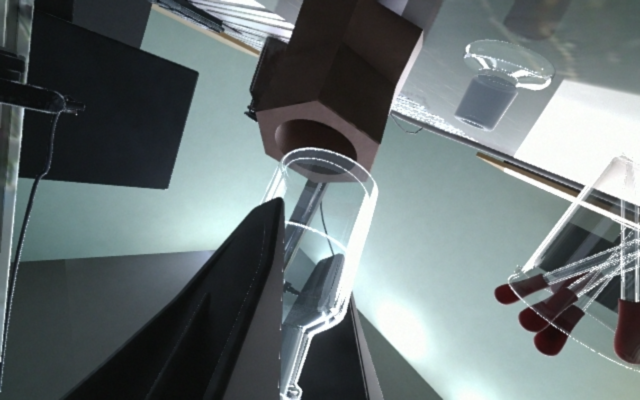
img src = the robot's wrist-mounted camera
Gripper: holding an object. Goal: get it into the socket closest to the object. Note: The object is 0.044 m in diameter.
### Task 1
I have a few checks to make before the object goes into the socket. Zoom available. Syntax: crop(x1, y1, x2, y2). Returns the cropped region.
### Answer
crop(150, 0, 480, 330)
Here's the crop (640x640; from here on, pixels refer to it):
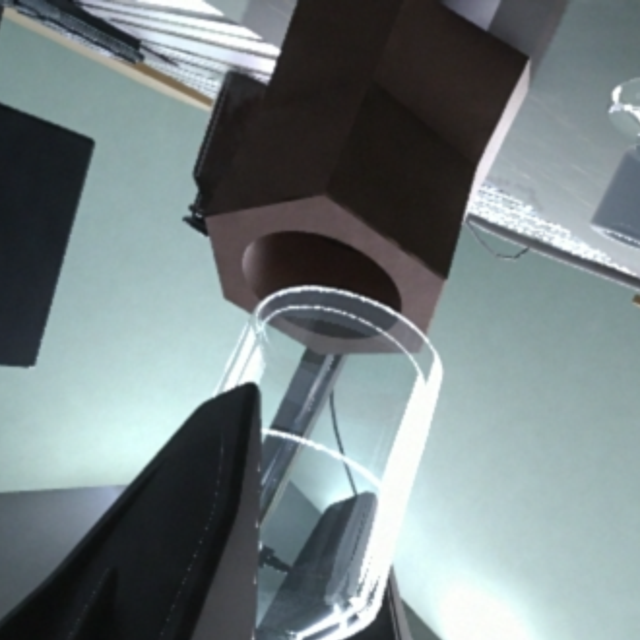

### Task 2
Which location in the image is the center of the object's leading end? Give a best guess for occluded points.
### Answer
(347, 345)

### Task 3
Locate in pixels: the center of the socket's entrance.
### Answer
(320, 291)

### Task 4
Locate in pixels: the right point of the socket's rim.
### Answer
(398, 319)

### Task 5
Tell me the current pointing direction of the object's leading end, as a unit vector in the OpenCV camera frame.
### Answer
[0.31, -0.85, 0.42]

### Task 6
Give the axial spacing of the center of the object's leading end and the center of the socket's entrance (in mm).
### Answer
23.9 mm

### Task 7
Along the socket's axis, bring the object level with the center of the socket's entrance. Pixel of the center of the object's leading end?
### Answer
(375, 263)

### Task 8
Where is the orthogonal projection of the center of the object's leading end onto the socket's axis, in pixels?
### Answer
(292, 364)

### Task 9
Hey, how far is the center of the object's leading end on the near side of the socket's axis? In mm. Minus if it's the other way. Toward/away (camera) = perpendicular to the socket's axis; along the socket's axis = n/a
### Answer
19.2

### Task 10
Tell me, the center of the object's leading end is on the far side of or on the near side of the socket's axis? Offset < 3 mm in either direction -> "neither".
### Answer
Near side
